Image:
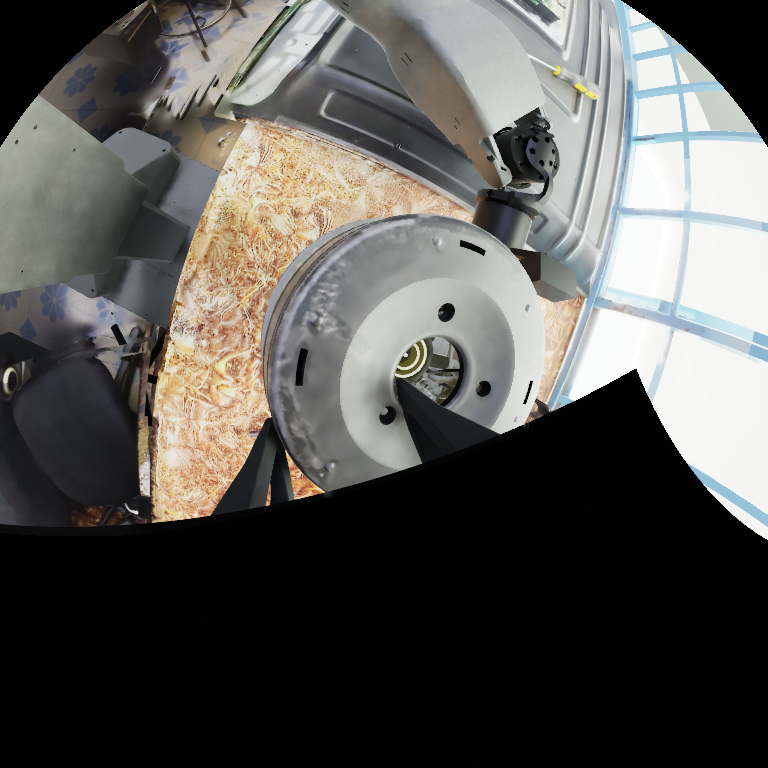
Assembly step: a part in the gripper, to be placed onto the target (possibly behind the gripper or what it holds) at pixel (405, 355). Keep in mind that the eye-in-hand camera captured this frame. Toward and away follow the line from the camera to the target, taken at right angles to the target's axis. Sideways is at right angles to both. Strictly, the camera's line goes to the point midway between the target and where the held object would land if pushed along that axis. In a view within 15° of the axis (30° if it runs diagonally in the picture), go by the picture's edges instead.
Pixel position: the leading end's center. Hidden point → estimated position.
(411, 365)

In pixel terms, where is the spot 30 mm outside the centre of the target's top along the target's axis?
(433, 371)

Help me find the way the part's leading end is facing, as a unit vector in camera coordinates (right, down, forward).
[-0.37, -0.32, 0.88]

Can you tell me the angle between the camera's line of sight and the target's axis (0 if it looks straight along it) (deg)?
29

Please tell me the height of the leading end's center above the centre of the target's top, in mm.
3.8

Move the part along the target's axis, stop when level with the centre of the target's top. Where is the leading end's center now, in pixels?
(408, 363)

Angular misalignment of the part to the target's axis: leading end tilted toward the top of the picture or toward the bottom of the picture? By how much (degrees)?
1 deg down

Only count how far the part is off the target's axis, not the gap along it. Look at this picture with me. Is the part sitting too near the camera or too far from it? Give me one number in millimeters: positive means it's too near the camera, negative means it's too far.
-4.3 mm

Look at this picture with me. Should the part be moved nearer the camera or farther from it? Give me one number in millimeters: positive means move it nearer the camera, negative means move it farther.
+4.3 mm

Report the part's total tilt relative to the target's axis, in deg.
1
